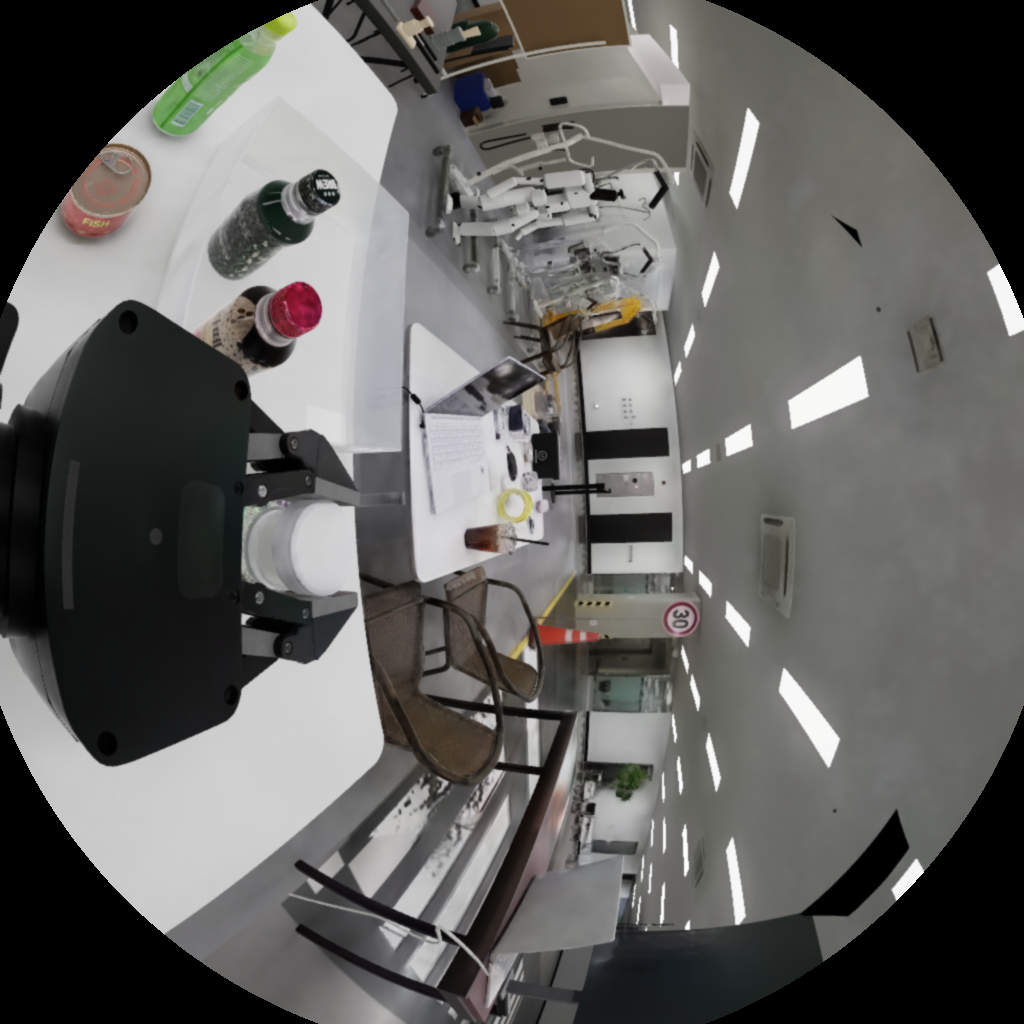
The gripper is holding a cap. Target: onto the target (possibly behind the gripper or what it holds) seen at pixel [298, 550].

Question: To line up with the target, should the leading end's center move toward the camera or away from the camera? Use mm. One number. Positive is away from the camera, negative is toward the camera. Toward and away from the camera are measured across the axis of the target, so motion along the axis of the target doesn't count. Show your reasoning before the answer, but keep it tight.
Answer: Leading end at (307, 547), target at (298, 550)
Gap along the axis ≈ 18.2 mm
Pushed straight on, it lands at (281, 546)
Its miss has a component of 17.5 px toward the camera
Scale that way ≈ 1.62 px/mm
Offset = 17.5 / 1.62 = 10.8 mm
=> 10.8
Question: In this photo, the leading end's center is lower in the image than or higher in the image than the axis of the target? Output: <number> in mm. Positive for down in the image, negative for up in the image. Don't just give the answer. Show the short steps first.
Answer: Leading end at (307, 547), target at (298, 550)
Gap along the axis ≈ 18.2 mm
Pushed straight on, it lands at (281, 546)
Its miss has a component of 3.6 px up in the image
Scale that way ≈ 2.21 px/mm
Offset = 3.6 / 2.21 = 1.6 mm
=> -1.6
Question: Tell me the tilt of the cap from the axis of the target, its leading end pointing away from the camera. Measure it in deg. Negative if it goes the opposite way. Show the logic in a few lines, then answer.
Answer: Leading end at (307, 547)
10 mm back along its center line: (323, 548)
If it were straight, that would be at (323, 547)
The difference has a component of 0.2 px away from the camera
At about 1.73 px/mm, that's 0.2 / 1.73 = 0.1 mm
Its rear end leans asin(0.1 / 10) = 1° that way, so its leading end points toward the camera
=> -1
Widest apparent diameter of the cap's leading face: 95 px
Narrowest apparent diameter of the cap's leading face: 67 px
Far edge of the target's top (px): (324, 551)
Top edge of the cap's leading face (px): (309, 500)
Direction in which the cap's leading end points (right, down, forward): [-0.96, 0.03, 0.28]
